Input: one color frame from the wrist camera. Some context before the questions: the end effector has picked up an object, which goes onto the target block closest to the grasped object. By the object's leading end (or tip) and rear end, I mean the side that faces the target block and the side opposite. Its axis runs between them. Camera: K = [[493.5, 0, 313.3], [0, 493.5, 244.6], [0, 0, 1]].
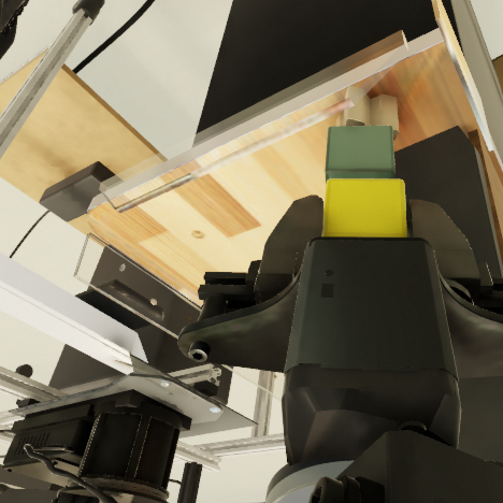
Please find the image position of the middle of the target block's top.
x=359, y=195
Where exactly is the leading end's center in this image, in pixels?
x=363, y=229
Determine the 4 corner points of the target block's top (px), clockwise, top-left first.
x=324, y=170, x=395, y=170, x=391, y=218, x=327, y=218
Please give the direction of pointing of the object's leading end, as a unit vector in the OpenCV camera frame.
[0.07, -0.79, 0.62]
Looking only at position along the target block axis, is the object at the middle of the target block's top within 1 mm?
No
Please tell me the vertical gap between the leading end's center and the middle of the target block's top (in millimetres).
19 mm
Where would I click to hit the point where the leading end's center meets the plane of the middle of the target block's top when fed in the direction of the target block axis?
x=363, y=196
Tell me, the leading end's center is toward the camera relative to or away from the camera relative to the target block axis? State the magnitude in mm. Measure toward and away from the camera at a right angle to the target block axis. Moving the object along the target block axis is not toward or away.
Away, 1 mm
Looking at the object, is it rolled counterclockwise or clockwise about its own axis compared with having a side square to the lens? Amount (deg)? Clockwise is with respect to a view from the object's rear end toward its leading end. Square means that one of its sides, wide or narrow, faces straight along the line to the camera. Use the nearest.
Clockwise, 1°
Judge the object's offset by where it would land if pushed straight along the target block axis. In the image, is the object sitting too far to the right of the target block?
Yes
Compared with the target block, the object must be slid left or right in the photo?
Left
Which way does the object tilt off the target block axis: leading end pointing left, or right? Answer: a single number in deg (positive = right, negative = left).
+1
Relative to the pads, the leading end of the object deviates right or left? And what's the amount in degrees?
Can't tell exactly from this view: somewhere between 6° left and 23° right. I'd look again from closer, or from another side.
